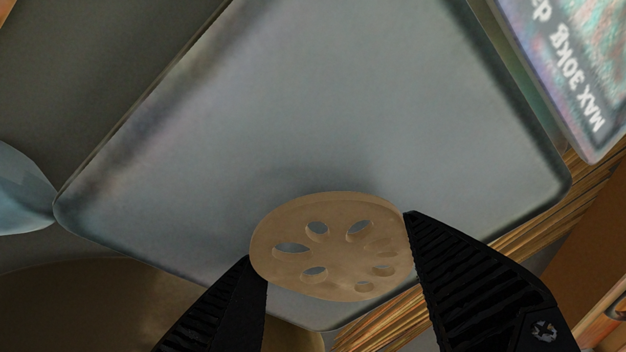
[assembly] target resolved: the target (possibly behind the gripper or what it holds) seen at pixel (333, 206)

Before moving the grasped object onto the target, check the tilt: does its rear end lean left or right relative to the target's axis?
Left
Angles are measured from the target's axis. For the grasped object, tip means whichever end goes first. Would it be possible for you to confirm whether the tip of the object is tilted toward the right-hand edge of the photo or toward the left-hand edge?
It is tilted toward the right-hand edge.
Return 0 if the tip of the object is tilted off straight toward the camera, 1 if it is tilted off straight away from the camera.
0
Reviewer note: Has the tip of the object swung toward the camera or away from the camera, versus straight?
The tip has swung 4° toward the camera.
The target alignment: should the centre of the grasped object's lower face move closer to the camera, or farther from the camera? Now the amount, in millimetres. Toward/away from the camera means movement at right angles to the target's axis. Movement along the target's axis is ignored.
Closer, 9 mm
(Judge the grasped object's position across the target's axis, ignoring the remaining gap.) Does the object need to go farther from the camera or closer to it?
Closer to the camera, by 9 mm.
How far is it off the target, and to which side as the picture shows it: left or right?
2 mm to the left
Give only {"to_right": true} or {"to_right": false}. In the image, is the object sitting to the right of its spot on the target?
{"to_right": false}
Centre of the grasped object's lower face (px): (337, 251)
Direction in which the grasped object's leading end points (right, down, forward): [-0.03, -0.69, 0.73]
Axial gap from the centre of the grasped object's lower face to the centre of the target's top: 15 mm
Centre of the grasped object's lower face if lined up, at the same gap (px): (339, 234)
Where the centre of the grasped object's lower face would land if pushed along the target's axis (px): (331, 222)
